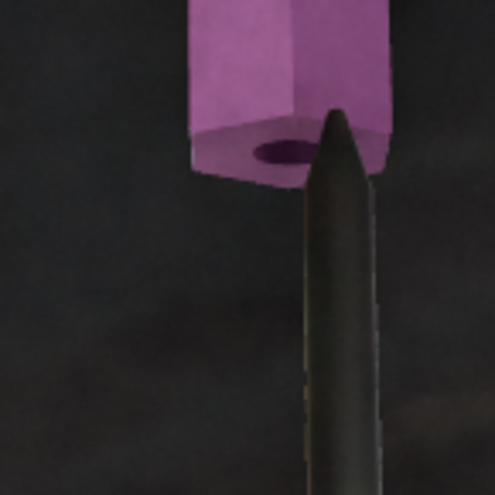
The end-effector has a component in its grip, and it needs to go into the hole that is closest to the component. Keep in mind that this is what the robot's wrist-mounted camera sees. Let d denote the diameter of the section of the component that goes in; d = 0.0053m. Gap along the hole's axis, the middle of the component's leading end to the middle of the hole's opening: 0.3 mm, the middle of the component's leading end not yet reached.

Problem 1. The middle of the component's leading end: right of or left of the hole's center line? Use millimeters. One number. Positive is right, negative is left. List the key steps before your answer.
Leading end at (336,113), hole at (290,153)
Gap along the axis ≈ 0.3 mm
Pushed straight in, it lands at (336,110)
Its miss has a component of 46.6 px right
Scale that way ≈ 12.52 px/mm
Offset = 46.6 / 12.52 = 3.7 mm
Answer: 3.7
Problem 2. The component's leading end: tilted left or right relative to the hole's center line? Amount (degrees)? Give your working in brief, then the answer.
Leading end at (336,113)
20 mm back along its center line: (341,343)
If it were straight, that would be at (342,360)
The difference has a component of 1.0 px left
At about 13.35 px/mm, that's 1.0 / 13.35 = 0.1 mm
Its tail end leans asin(0.1 / 20) = 0° that way
Answer: 0 degrees
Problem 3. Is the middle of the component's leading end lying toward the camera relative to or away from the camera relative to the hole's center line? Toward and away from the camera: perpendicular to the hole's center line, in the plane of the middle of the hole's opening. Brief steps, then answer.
Leading end at (336,113), hole at (290,153)
Gap along the axis ≈ 0.3 mm
Pushed straight in, it lands at (336,110)
Its miss has a component of 42.7 px toward the camera
Scale that way ≈ 4.3 px/mm
Offset = 42.7 / 4.3 = 9.9 mm
Answer: Toward
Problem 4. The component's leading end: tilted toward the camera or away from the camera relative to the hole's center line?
Away
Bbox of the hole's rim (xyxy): [252, 140, 328, 165]
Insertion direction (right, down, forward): [-0.05, -0.97, 0.24]
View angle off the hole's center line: 70 degrees
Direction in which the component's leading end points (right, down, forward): [-0.07, -0.91, 0.42]
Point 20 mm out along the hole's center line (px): (294,388)
